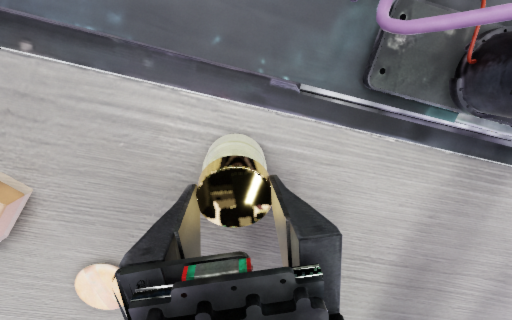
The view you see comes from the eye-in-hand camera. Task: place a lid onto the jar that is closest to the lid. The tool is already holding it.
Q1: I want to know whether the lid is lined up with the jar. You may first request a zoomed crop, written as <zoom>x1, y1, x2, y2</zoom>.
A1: <zoom>180, 120, 310, 250</zoom>
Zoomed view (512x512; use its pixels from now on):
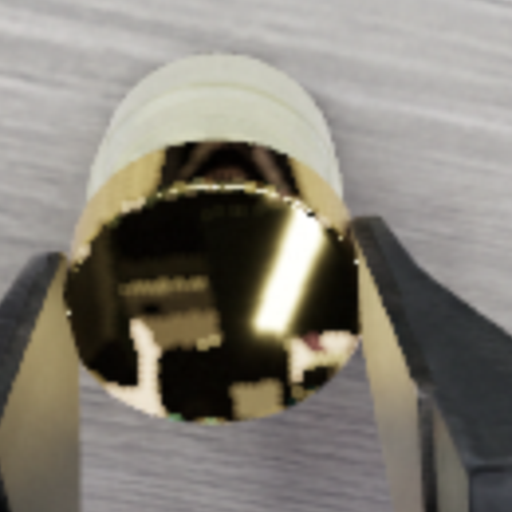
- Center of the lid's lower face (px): (216, 263)
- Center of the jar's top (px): (213, 232)
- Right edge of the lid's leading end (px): (356, 267)
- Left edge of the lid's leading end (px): (71, 258)
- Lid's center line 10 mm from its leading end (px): (216, 295)
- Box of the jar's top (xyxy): [92, 117, 334, 339]
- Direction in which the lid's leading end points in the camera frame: [-0.08, -0.50, 0.86]
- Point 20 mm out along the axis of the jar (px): (210, 276)
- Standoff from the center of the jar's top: 6.6 mm
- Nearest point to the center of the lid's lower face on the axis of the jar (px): (212, 246)
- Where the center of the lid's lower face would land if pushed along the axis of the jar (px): (217, 249)
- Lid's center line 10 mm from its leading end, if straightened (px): (214, 285)
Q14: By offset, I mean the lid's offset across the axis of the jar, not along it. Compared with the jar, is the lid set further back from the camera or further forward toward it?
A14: Further back
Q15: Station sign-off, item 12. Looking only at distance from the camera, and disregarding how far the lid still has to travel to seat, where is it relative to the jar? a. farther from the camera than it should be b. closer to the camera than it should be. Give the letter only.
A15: a
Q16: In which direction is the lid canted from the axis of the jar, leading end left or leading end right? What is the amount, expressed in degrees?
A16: 3 deg left
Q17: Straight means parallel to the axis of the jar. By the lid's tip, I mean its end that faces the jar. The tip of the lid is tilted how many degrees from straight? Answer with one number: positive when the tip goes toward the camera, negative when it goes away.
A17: +11°
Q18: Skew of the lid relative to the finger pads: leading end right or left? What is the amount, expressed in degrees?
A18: 1 deg right
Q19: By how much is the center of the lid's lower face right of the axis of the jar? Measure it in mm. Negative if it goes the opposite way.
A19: +0.9
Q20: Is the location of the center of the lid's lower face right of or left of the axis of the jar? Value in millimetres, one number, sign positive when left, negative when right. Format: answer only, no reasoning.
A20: -0.9
